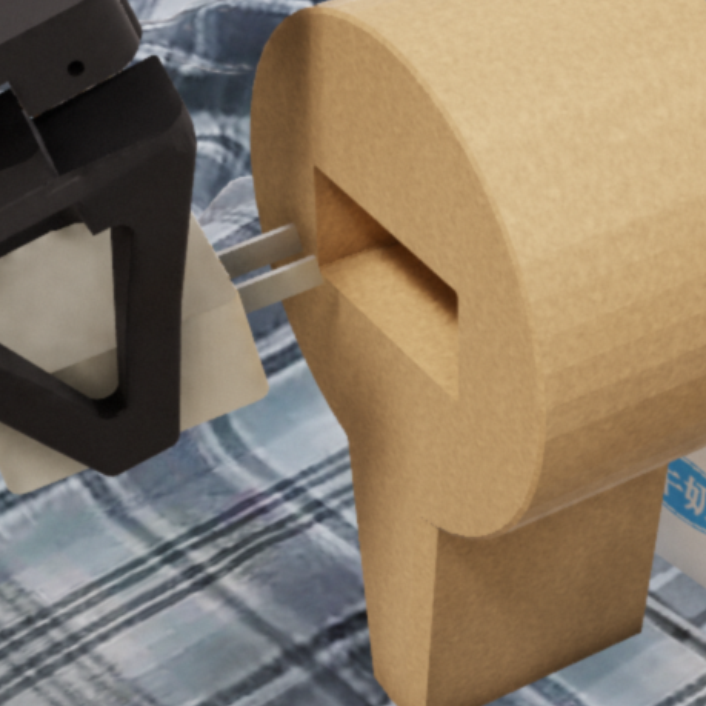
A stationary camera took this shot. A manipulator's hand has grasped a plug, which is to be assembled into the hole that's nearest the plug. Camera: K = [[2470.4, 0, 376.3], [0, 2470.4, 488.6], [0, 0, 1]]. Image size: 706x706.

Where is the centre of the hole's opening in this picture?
(384, 281)

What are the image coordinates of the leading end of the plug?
(308, 252)

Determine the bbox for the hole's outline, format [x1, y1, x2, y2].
[313, 163, 458, 403]

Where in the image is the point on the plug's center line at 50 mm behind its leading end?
(49, 354)

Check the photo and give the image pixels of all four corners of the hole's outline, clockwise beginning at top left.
(313, 163), (457, 293), (458, 403), (318, 270)

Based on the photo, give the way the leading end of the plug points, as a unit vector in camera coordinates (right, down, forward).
[0.92, -0.37, 0.11]

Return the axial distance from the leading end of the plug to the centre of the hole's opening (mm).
2.5 mm

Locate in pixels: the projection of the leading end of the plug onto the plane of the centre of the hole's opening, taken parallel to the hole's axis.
(320, 248)

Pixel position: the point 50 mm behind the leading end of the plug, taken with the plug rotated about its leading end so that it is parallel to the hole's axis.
(58, 344)

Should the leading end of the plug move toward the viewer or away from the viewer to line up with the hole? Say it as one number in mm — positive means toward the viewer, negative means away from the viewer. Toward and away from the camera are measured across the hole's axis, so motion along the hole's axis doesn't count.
21.1

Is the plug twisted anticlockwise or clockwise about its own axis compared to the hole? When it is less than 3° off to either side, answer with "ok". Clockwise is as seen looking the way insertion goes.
anticlockwise

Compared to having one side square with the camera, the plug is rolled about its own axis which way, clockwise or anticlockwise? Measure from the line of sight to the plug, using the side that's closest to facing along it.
clockwise

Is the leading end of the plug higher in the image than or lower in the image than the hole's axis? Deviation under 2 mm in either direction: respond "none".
higher

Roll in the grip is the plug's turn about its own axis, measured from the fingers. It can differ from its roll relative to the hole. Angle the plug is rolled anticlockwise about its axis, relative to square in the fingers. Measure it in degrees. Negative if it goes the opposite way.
6

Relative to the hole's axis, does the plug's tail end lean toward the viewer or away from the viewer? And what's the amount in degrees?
away, 16°

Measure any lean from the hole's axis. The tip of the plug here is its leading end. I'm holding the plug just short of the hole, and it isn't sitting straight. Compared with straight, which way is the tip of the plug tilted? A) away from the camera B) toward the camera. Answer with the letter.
B
